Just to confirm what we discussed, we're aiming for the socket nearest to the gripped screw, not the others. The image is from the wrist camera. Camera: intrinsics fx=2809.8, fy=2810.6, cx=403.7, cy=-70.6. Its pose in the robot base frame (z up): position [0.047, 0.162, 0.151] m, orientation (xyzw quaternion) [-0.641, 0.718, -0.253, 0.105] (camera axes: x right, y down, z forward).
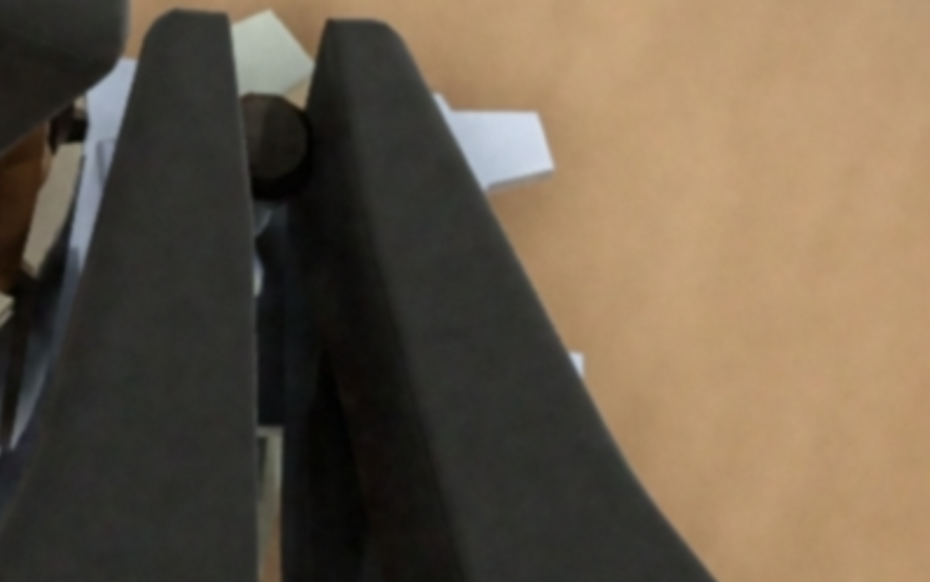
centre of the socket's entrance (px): [220, 272]
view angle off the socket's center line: 24°
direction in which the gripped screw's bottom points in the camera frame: [-0.17, 0.46, 0.87]

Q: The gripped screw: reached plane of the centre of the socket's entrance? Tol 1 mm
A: yes
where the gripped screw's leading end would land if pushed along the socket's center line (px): [237, 222]
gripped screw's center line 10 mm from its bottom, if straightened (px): [265, 129]

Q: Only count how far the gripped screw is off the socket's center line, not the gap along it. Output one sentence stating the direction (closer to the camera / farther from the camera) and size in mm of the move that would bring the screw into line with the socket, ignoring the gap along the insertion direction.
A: Move it 2.8 mm closer to the camera.

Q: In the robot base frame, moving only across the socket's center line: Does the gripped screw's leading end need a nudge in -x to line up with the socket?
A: yes

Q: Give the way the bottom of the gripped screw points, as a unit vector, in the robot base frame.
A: [0.04, -0.01, -1.00]

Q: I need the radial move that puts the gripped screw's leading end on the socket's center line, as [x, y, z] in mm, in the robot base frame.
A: [-2.6, 1.2, 0.0]

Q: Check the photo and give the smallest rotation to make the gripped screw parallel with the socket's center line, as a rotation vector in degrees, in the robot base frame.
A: [0, 2, 0]
